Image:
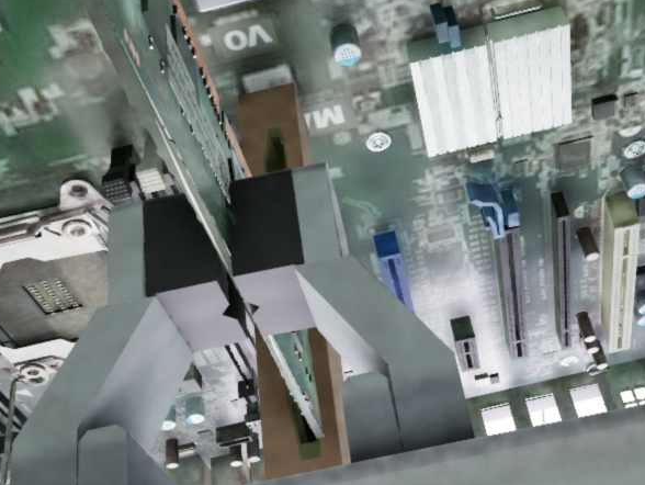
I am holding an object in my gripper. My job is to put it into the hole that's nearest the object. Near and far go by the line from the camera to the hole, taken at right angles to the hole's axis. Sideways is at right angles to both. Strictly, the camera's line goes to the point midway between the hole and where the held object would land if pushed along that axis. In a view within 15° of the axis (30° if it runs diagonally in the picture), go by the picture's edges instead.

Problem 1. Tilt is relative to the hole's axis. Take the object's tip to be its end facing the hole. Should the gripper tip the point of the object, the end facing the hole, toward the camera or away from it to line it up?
Toward the camera

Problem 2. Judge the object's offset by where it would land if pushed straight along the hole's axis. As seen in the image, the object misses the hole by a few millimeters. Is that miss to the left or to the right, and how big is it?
To the right, 3.0 mm

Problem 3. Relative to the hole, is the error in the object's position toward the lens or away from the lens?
Toward the lens

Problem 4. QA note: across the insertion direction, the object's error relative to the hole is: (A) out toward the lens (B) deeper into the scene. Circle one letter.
A
